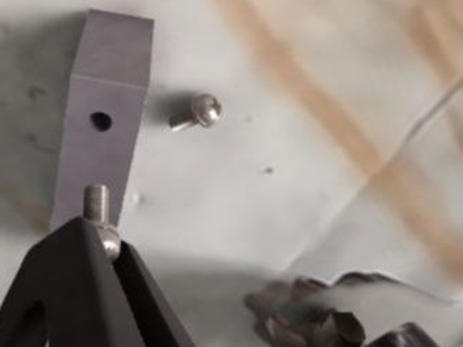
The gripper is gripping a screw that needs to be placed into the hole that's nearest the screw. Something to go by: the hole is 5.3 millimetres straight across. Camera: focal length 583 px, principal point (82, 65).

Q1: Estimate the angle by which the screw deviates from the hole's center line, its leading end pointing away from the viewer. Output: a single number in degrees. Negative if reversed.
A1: -7
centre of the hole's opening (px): (99, 121)
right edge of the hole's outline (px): (112, 124)
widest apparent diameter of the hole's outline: 25 px
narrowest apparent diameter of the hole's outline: 19 px
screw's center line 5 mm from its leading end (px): (95, 212)
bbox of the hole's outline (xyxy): [87, 111, 112, 131]
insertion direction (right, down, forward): [0.14, -0.53, 0.84]
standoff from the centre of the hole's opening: 20.5 mm
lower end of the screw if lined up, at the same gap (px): (87, 187)
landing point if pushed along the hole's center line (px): (107, 124)
